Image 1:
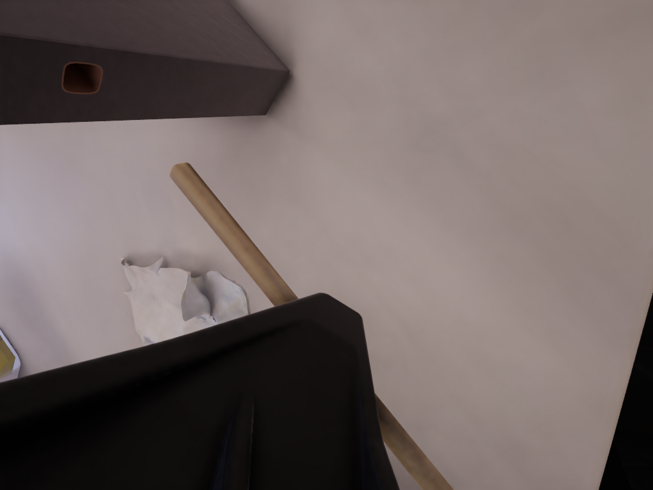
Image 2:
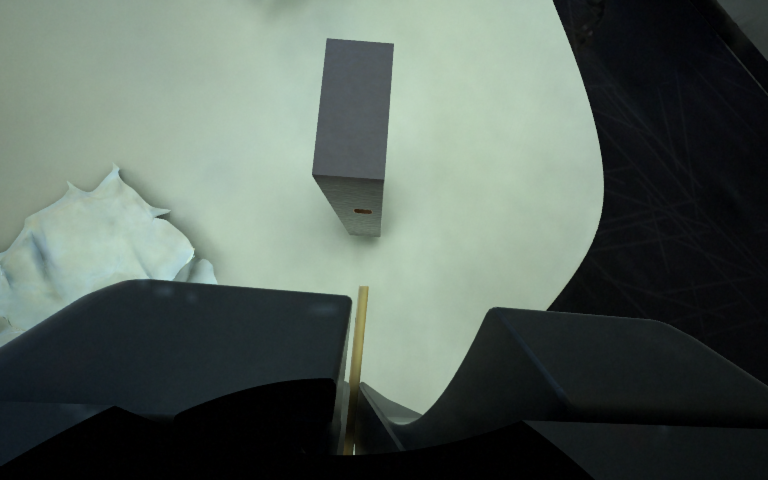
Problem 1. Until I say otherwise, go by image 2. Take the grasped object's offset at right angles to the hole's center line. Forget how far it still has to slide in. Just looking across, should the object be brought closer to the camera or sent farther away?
closer
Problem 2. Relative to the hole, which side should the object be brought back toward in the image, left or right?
Left
